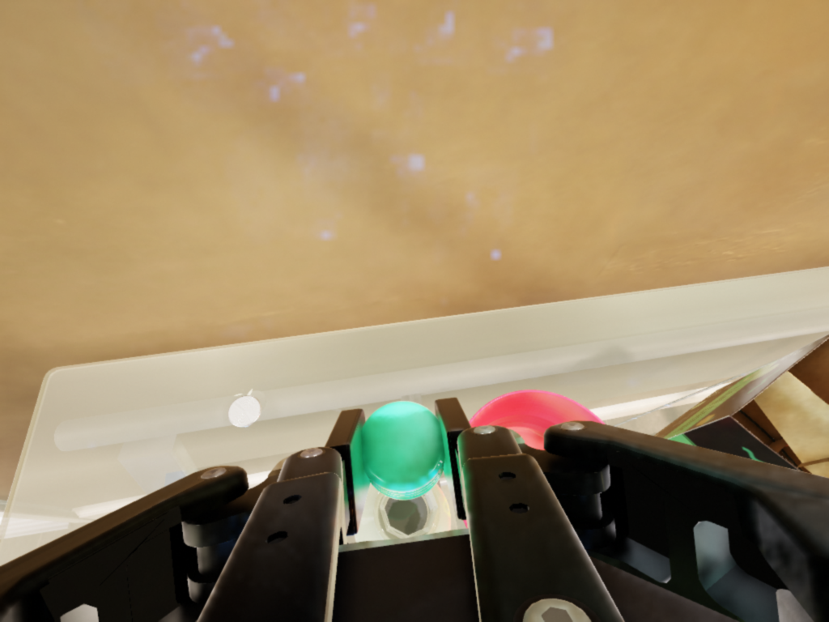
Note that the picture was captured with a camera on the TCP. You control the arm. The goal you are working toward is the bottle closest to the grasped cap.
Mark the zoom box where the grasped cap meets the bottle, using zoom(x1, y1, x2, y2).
zoom(340, 380, 560, 600)
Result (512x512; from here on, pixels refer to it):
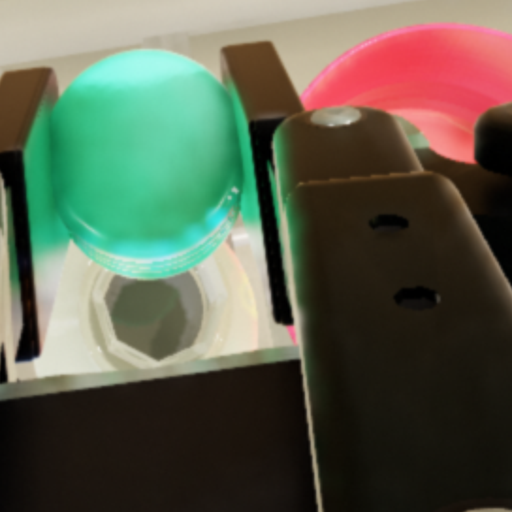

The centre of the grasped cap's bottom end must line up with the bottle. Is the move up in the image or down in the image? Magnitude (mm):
12.5 mm down

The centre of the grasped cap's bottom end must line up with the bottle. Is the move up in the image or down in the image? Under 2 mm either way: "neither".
Down

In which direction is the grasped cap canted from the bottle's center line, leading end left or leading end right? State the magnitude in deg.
5° right

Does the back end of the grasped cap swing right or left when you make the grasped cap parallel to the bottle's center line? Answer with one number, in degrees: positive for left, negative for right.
-5

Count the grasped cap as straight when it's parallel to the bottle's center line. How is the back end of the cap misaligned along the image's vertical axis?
Tilted up
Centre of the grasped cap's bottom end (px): (150, 178)
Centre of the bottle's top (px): (160, 294)
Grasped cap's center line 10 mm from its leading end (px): (146, 158)
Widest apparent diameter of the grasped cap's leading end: 195 px
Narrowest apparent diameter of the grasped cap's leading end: 186 px

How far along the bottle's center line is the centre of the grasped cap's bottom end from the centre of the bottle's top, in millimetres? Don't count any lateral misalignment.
Unclear when looking along the axis: probably 10 to 27 mm. A side view would help.
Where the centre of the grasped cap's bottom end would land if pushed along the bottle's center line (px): (144, 207)
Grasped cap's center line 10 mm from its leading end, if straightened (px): (153, 162)
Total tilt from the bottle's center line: 6°
